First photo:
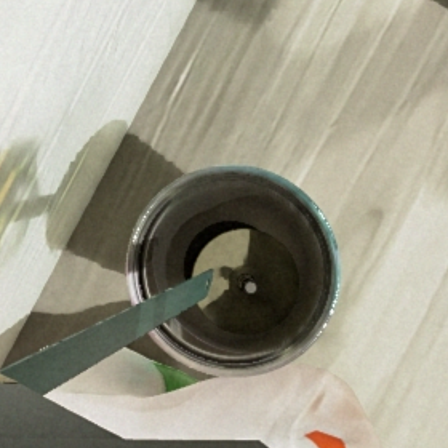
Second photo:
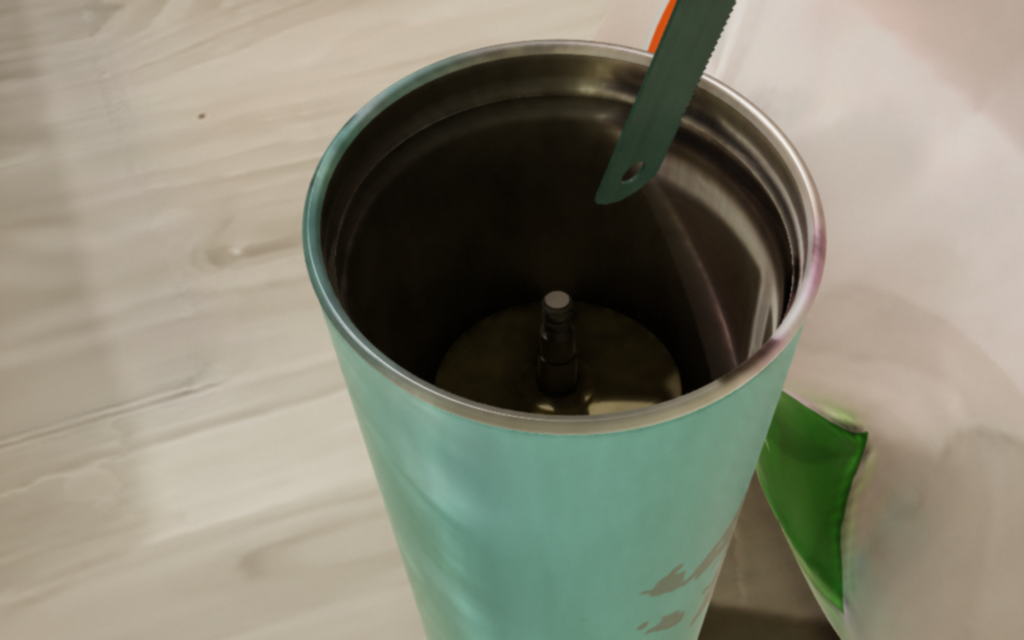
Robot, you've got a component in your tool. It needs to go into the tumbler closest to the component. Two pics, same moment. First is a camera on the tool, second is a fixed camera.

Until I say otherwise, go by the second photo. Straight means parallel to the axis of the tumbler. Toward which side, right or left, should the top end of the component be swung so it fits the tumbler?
left
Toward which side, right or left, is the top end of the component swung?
right
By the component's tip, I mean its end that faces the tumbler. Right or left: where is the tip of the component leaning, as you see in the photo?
left
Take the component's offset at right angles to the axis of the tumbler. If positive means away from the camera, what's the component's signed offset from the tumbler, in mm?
-2 mm
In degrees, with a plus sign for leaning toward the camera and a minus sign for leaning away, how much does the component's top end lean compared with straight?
+3°
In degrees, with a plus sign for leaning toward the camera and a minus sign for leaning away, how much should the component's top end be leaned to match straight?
-3°
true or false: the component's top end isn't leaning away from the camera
true
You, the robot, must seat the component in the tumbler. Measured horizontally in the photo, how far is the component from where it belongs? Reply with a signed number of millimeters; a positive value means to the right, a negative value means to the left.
+9 mm
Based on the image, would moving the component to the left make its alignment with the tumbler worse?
No
